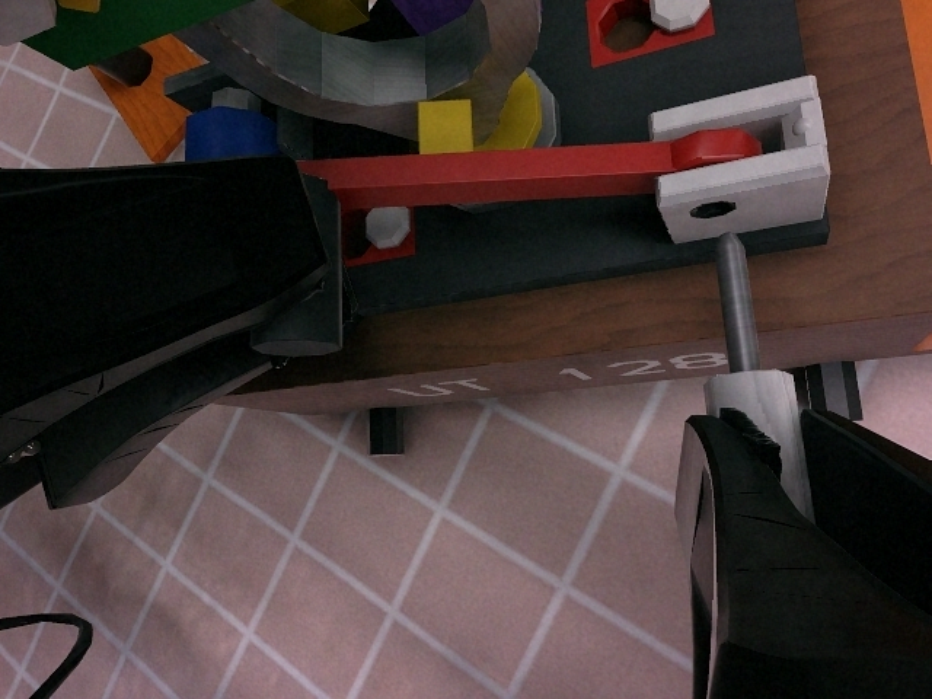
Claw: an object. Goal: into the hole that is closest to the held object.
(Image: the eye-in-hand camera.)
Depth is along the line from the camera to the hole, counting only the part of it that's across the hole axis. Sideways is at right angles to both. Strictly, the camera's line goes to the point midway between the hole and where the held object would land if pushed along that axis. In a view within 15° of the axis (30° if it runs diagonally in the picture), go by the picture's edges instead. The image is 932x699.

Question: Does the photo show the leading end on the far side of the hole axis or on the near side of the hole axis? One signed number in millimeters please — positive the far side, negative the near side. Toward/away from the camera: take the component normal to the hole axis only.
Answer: -2.8
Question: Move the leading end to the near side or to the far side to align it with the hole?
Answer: Far side
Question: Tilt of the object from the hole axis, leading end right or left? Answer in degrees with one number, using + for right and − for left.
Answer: -1
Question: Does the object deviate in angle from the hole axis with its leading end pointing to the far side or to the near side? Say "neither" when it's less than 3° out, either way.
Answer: Far side
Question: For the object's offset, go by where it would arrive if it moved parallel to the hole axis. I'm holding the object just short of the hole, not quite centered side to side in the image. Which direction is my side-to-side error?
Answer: Rightward.
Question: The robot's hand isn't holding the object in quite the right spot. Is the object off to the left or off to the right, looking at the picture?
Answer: It's off to the right.
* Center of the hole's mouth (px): (712, 209)
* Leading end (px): (727, 234)
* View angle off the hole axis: 70°
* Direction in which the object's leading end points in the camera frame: [-0.03, -0.97, 0.26]
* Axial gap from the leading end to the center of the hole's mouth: 6.0 mm
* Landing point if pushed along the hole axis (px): (723, 202)
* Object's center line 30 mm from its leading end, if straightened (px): (747, 403)
